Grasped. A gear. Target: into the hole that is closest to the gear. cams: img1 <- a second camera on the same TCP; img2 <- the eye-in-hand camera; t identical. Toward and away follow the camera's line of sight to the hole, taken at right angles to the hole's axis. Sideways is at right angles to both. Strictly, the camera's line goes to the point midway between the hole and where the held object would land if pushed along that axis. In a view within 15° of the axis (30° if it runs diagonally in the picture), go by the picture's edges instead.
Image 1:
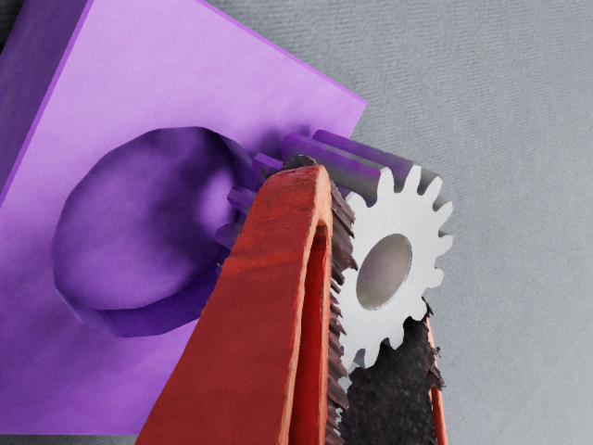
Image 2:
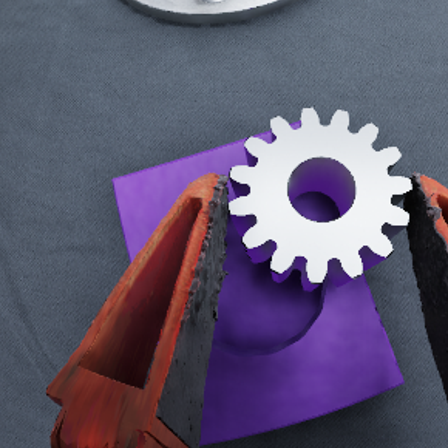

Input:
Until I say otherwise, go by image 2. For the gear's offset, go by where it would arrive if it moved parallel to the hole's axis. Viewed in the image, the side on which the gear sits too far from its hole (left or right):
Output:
Right
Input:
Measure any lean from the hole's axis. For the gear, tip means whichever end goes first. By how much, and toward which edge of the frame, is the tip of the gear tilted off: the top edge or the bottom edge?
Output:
6.8° toward the bottom edge
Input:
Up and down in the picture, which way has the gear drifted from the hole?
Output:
Up
